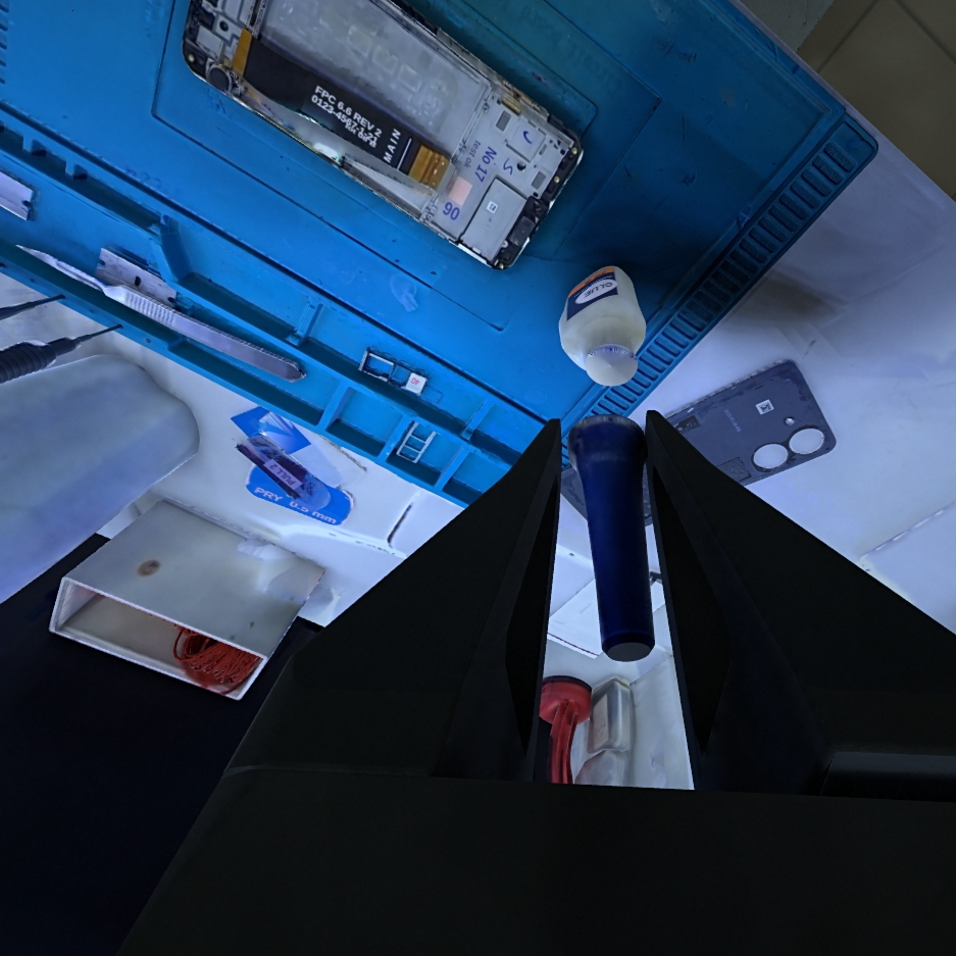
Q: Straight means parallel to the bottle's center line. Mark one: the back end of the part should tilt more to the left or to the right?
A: left
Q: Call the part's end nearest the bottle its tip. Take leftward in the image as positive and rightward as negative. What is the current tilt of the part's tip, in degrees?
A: 3°
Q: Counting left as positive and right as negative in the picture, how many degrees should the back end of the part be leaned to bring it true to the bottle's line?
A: 3°
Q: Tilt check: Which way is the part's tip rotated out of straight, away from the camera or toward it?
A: The tip is rotated 6° toward the camera.
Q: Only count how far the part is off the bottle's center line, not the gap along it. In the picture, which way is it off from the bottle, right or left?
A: left
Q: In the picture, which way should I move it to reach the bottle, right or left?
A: right
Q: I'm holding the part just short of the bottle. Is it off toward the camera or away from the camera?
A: It's off away from the camera.
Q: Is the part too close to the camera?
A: No.
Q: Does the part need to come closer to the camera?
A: Yes.
